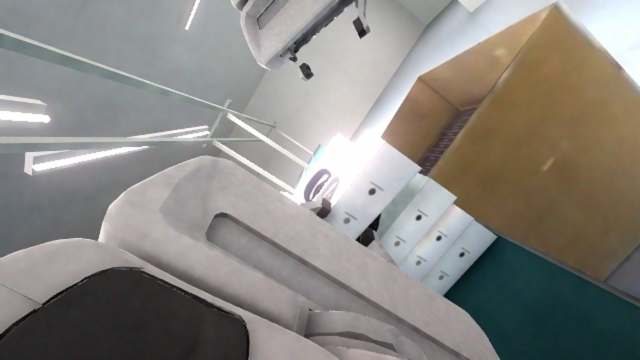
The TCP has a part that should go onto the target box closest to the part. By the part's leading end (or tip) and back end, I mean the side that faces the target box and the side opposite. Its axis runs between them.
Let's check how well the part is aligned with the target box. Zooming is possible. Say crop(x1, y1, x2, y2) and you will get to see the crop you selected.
crop(170, 20, 510, 360)
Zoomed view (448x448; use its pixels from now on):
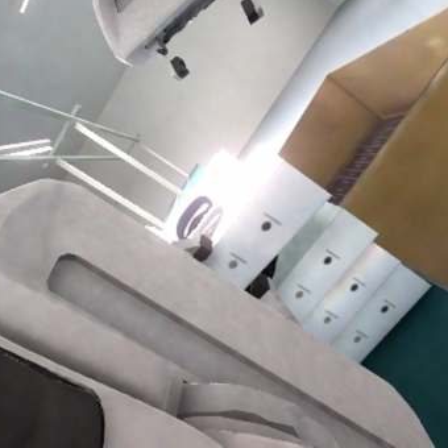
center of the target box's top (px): (255, 272)
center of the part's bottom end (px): (236, 260)
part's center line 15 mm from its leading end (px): (221, 250)
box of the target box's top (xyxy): [202, 189, 342, 375]
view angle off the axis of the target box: 64 deg
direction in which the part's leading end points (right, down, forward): [0.83, 0.54, 0.15]
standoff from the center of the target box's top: 27.8 mm
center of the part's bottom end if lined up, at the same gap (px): (229, 256)
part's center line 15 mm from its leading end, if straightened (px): (221, 250)
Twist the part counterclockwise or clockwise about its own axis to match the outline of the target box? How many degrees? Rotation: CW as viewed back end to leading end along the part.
counterclockwise, 9 deg
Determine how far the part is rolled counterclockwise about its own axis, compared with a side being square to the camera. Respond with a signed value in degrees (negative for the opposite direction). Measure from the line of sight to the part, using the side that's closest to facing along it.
-24
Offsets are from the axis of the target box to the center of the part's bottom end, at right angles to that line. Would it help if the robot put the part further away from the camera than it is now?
Yes
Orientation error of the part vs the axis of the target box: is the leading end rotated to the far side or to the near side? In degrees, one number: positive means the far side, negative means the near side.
0
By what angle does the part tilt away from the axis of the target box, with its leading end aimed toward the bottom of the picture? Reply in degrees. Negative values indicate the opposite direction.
0
